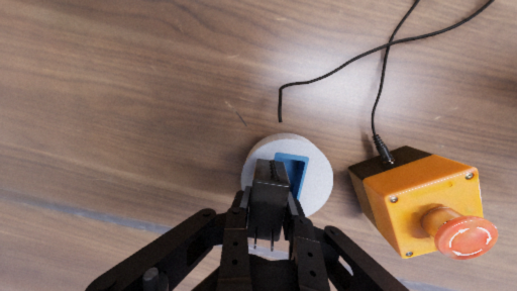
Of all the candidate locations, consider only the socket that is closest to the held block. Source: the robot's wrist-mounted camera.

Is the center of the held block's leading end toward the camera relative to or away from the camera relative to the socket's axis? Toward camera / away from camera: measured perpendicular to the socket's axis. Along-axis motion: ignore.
toward
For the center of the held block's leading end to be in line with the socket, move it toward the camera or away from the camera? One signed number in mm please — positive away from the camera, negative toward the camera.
+4.8
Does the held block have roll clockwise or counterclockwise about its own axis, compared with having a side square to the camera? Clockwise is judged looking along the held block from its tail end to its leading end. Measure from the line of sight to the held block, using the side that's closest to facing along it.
clockwise
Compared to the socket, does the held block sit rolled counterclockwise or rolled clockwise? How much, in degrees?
1° counterclockwise
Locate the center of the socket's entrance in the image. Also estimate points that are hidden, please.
[286, 183]
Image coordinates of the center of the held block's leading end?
[266, 183]
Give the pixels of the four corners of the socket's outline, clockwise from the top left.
[277, 157], [305, 161], [294, 207], [268, 203]
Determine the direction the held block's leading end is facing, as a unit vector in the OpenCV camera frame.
[0.05, -0.29, 0.96]
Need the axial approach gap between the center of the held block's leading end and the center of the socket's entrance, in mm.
4.5
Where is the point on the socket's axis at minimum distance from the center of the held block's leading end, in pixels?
[286, 185]
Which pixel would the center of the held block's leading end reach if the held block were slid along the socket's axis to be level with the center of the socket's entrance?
[266, 181]
